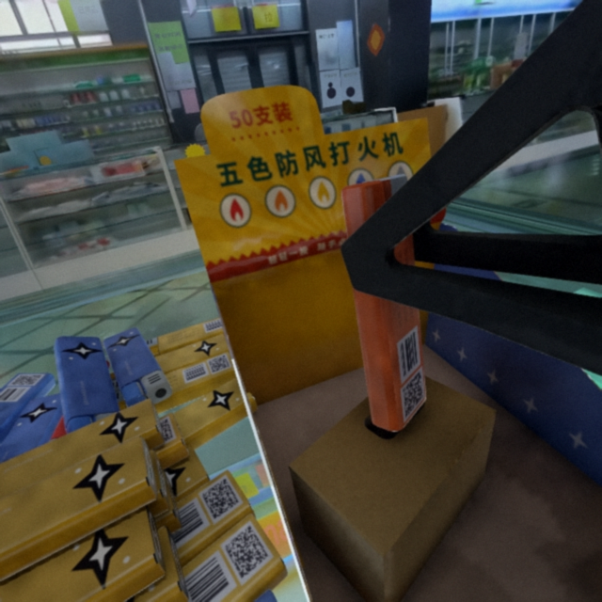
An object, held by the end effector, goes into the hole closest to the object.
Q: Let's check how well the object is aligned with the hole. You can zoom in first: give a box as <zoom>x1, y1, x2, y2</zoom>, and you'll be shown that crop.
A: <zoom>290, 250, 510, 470</zoom>
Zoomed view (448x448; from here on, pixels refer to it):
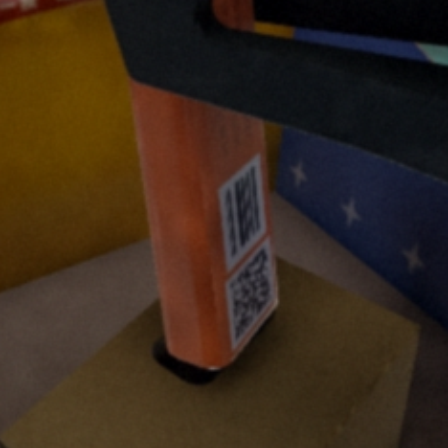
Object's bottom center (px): (224, 324)
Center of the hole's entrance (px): (214, 330)
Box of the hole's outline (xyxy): [142, 277, 283, 393]
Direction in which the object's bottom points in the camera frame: [0.18, 0.94, 0.30]
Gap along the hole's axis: 4.4 mm
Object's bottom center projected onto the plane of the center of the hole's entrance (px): (224, 341)
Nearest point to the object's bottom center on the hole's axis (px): (214, 313)

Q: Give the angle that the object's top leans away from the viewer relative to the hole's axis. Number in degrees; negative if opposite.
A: +10

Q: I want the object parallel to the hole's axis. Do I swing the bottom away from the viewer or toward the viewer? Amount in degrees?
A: 10° away

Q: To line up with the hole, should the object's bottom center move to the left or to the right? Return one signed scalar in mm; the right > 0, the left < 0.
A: -1.8

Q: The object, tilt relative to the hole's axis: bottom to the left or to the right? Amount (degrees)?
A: 6° right

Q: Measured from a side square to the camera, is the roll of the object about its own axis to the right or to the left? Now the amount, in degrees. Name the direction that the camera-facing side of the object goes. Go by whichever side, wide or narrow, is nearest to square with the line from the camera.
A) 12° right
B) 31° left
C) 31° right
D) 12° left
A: B

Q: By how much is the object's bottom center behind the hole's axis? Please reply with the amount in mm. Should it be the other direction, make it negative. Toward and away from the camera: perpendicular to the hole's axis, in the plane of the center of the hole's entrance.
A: -2.6

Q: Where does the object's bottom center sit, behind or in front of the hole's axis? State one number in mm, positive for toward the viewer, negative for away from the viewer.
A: +2.6

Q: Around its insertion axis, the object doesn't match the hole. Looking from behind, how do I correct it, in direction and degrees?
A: Clockwise by 8°

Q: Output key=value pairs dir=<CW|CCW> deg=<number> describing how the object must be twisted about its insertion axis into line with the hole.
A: dir=CW deg=8
